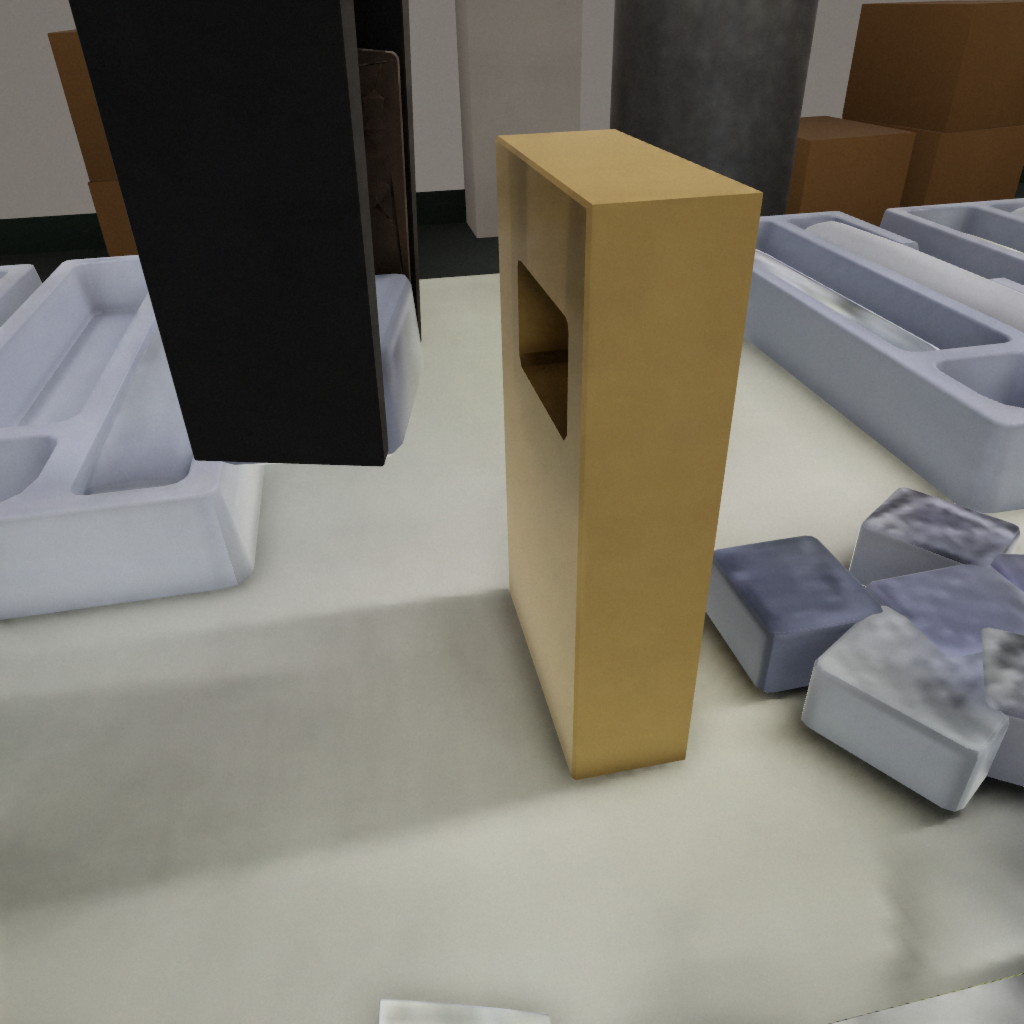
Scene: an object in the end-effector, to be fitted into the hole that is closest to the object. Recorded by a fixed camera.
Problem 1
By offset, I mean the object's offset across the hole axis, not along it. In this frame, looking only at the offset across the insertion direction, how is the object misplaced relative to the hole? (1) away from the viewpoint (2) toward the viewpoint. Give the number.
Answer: 2

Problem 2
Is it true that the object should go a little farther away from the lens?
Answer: Yes

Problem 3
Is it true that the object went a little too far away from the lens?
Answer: No

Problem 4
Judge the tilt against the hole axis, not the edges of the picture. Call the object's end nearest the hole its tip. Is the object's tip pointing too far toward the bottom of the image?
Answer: Yes

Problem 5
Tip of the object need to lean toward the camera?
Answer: No

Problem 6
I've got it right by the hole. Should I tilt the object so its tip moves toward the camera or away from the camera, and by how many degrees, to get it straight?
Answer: Tip away from the camera, 14°

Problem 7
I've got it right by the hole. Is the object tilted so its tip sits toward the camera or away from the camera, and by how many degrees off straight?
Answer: Tip toward the camera, 14°
